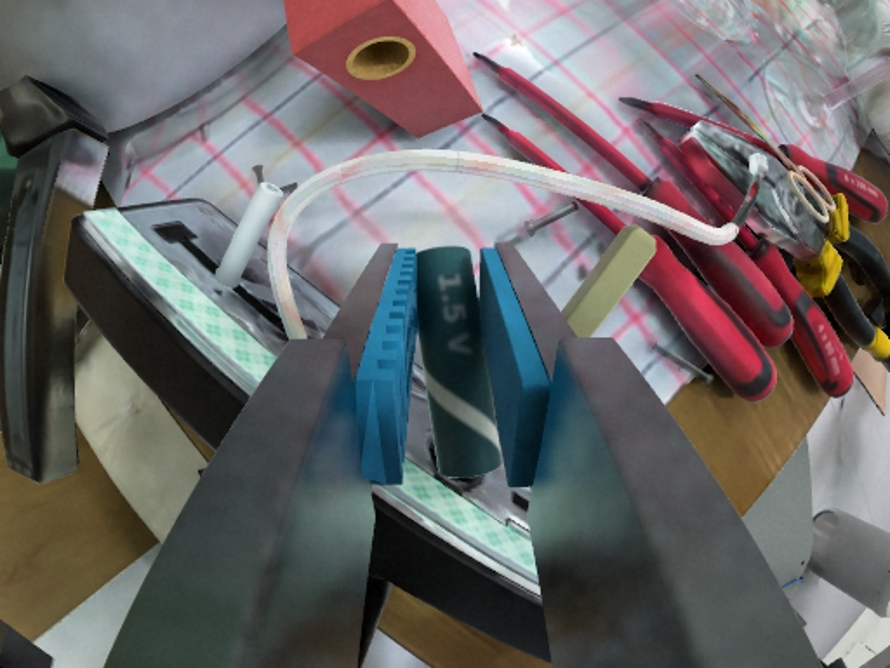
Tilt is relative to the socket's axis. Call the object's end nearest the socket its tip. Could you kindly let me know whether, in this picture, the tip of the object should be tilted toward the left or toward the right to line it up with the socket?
The tip should be tilted toward the left.
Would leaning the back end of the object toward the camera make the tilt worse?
Yes
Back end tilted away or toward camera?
toward
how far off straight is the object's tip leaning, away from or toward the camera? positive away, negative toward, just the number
+5°
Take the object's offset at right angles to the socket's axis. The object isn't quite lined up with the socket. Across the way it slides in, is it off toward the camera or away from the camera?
toward
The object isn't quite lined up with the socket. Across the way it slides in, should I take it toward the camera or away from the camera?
away
